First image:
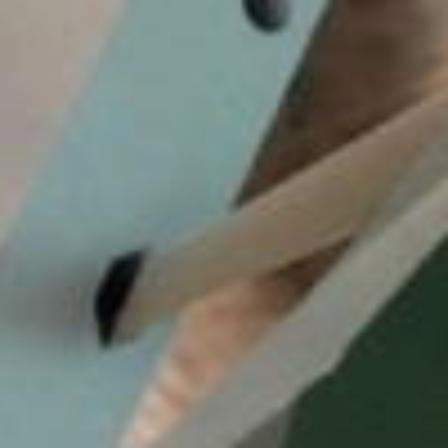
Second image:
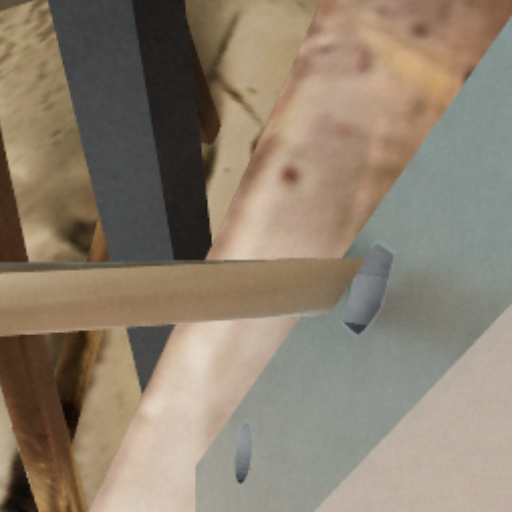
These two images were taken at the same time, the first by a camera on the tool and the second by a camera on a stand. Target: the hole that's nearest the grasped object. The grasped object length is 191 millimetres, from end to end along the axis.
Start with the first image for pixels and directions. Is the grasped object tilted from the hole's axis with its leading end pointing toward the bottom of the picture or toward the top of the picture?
Down
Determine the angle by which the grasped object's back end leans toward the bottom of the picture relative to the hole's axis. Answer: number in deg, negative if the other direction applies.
-8
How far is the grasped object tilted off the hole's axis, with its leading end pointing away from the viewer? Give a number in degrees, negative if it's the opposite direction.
6
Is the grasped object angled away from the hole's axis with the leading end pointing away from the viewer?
Yes
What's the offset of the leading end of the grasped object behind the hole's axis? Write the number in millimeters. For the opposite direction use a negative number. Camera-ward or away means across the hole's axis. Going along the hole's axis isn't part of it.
-1.8
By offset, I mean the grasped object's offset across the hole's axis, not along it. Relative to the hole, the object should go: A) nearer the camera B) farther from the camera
B
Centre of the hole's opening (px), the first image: [126, 297]
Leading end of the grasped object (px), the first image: [129, 301]
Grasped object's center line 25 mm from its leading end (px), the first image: [224, 253]
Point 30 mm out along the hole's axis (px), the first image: [270, 272]
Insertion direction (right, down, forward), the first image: [-0.61, 0.17, 0.77]
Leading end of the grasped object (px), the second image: [345, 286]
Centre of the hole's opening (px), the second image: [367, 289]
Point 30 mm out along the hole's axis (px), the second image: [103, 252]
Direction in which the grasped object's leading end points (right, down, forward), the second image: [0.95, -0.03, 0.31]
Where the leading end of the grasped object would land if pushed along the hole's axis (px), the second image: [373, 290]
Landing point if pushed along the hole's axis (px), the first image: [115, 304]
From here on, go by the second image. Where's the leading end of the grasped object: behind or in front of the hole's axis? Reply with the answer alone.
In front
